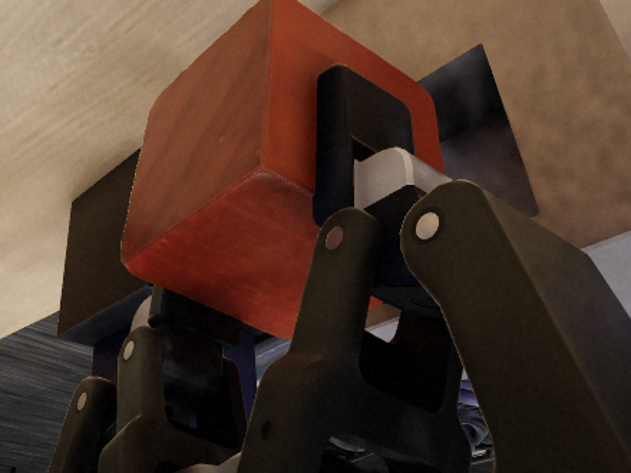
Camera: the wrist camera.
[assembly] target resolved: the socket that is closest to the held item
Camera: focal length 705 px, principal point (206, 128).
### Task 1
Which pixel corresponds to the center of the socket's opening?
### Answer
(418, 167)
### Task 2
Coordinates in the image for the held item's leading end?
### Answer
(363, 219)
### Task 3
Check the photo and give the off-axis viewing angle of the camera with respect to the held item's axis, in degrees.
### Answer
52°
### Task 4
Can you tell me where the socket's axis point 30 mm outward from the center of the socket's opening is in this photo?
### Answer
(343, 123)
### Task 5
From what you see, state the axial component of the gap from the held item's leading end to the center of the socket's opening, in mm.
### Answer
16 mm
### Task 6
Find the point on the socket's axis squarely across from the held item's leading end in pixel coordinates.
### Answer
(380, 145)
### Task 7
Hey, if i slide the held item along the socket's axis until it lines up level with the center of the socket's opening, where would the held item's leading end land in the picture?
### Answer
(402, 238)
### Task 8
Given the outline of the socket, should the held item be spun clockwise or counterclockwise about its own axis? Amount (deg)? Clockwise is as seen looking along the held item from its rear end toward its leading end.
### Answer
Counterclockwise, 1°
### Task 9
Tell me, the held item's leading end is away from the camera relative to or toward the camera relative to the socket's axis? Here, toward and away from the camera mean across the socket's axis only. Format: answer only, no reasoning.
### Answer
Toward
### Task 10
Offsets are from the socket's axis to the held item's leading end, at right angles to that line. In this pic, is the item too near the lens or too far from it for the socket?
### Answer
Too near
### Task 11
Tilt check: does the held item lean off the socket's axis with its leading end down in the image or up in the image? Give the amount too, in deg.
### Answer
Down, 2°
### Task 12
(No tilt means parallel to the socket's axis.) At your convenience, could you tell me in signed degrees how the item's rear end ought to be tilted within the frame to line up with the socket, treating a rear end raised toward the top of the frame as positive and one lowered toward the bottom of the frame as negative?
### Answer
-2°
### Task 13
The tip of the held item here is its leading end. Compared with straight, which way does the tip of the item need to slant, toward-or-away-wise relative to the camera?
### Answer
Away from the camera
